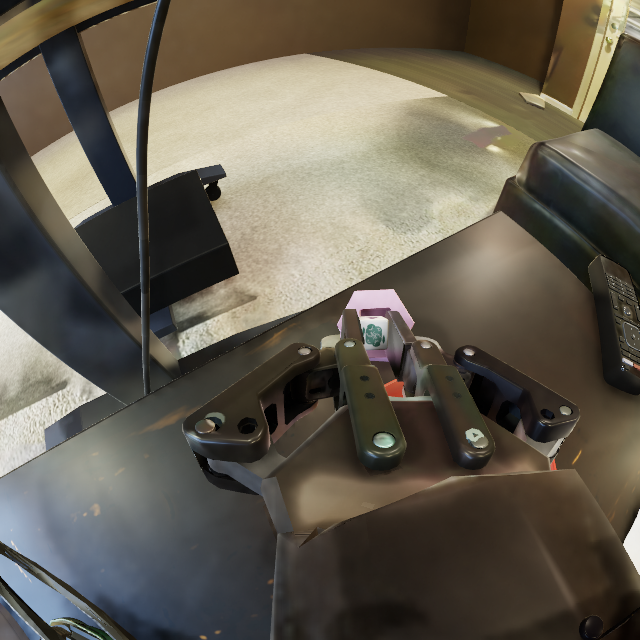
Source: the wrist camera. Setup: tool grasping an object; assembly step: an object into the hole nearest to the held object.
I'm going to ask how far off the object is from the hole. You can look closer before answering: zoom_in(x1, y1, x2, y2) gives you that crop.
zoom_in(320, 270, 420, 370)
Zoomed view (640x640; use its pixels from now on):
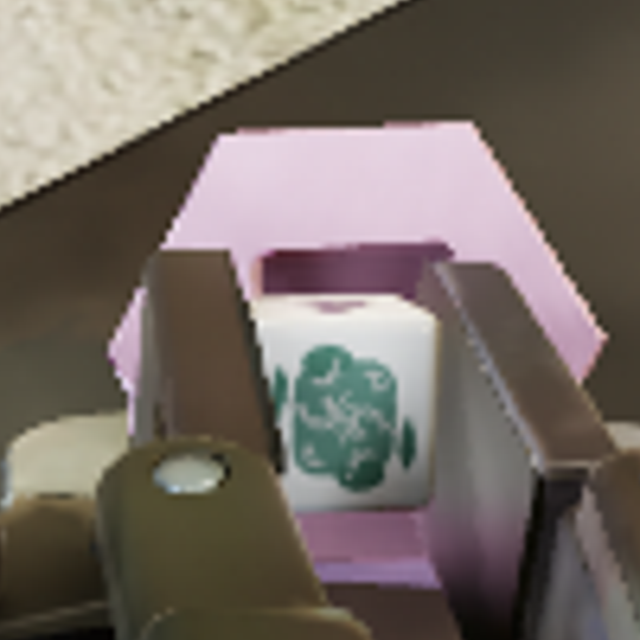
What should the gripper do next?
Swing the object's tail end 13° to the left and 6° toward the top of the picture, pivoting on its leading end. Roll it 3° anticlockwise, as seen from its tail end. Move the object 3.7 mm to the right and 3.3 mm toward the top of the picture. Then push it straight in.
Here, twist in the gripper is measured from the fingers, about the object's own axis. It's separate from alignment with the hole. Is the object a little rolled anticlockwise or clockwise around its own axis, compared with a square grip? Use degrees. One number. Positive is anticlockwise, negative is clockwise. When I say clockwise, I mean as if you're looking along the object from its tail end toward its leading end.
+2
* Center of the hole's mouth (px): (353, 347)
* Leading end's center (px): (309, 386)
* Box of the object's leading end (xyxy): [217, 293, 400, 479]
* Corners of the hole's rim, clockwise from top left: (249, 246), (451, 239), (458, 447), (256, 453)
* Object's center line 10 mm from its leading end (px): (328, 406)
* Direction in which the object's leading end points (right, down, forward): [-0.01, -0.13, 0.99]
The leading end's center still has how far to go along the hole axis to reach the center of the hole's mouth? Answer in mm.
Can't tell exactly from nearly end-on: about 0 to 16 mm. A look from the side would help.
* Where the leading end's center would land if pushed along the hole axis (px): (312, 383)
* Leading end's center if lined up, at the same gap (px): (351, 349)
